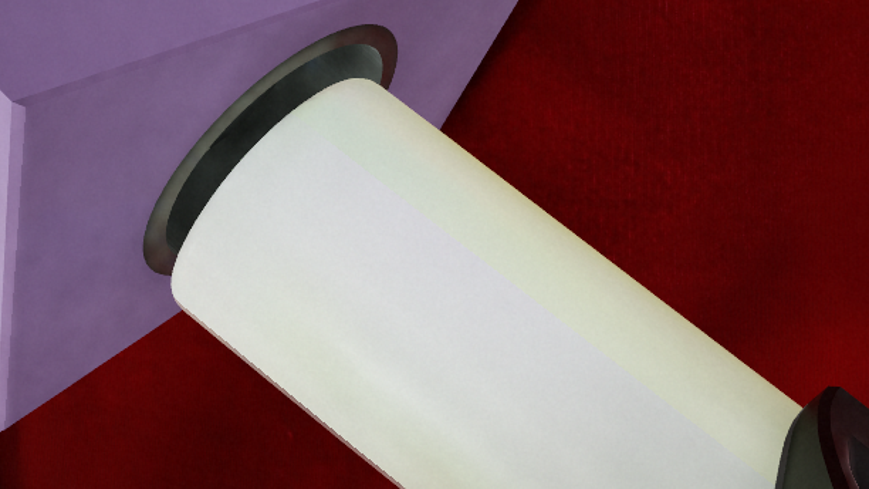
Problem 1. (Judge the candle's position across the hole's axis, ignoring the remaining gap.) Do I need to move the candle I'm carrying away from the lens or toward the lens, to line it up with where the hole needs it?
I need to move it away from the lens.

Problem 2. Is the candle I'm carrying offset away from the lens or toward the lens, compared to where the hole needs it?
It's offset toward the lens.

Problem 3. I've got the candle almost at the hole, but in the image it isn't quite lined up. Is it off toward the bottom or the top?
bottom

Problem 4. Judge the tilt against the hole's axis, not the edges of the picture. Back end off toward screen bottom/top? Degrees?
Toward screen top, 4.5°
